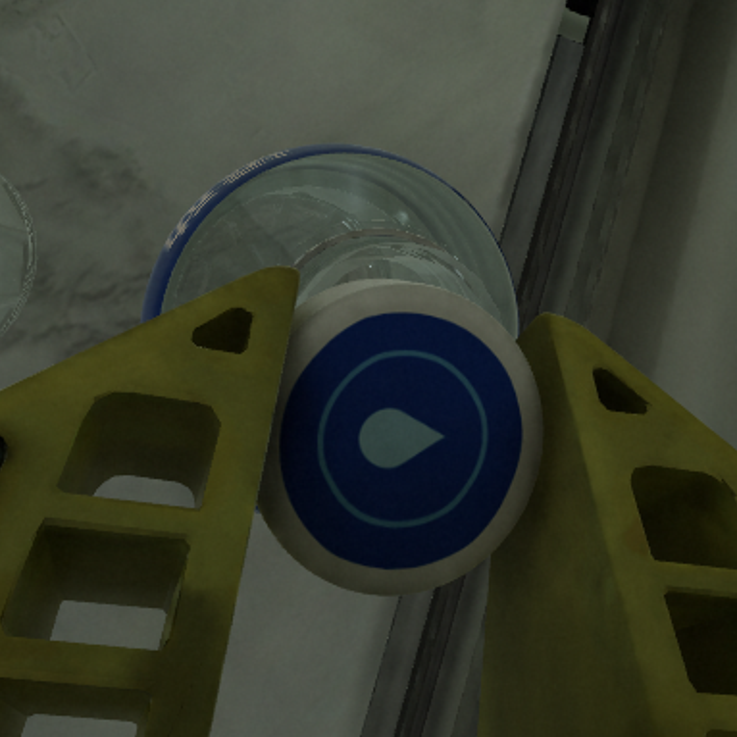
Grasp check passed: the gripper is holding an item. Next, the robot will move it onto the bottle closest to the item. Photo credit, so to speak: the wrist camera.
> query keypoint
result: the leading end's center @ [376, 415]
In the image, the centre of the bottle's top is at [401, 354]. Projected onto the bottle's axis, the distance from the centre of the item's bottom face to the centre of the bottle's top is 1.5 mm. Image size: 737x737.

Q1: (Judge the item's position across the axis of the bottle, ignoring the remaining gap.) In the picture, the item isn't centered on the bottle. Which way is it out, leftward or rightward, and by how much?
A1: Leftward, 3.2 mm

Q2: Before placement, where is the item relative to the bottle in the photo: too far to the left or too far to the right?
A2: It's too far to the left.

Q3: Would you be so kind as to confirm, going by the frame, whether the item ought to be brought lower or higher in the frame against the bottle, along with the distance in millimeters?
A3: Higher, 6.6 mm

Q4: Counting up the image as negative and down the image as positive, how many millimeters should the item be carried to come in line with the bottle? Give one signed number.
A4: -6.6 mm

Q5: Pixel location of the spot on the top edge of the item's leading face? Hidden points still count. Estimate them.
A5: [378, 278]

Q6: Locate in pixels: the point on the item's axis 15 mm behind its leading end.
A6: [403, 437]

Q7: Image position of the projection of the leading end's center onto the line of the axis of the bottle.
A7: [404, 355]

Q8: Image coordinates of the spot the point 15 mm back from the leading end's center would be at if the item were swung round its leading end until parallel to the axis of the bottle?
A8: [405, 437]

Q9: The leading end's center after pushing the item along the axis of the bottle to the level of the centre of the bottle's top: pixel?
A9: [374, 413]

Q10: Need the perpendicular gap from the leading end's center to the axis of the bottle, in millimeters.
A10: 7.4 mm
